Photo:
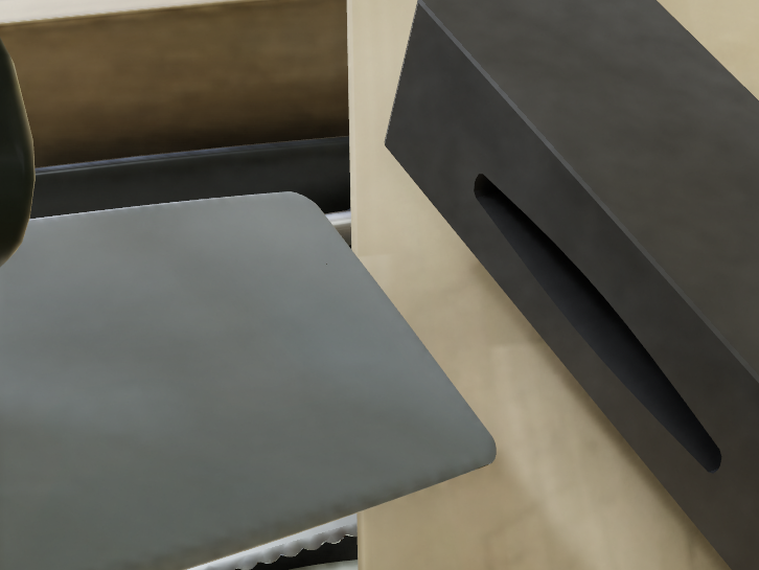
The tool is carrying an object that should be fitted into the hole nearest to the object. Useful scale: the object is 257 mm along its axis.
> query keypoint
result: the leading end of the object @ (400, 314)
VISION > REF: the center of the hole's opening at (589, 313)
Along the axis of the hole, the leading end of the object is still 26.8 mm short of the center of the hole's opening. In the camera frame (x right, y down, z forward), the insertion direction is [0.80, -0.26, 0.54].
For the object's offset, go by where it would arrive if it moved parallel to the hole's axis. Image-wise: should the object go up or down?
Down
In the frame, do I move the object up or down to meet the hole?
down
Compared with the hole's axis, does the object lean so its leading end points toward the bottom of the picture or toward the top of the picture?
Down
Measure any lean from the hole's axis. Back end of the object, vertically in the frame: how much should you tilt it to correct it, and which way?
2.5°, down
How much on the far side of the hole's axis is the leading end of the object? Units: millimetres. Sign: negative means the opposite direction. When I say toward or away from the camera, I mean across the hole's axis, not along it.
4
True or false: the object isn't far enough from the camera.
False
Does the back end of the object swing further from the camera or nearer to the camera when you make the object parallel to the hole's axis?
Further
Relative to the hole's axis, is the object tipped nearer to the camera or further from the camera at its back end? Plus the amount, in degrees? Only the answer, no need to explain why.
2.9° nearer
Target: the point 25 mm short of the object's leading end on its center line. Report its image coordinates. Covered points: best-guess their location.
(235, 352)
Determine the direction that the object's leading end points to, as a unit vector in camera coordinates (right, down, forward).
[0.78, -0.22, 0.59]
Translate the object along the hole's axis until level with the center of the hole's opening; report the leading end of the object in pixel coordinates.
(558, 269)
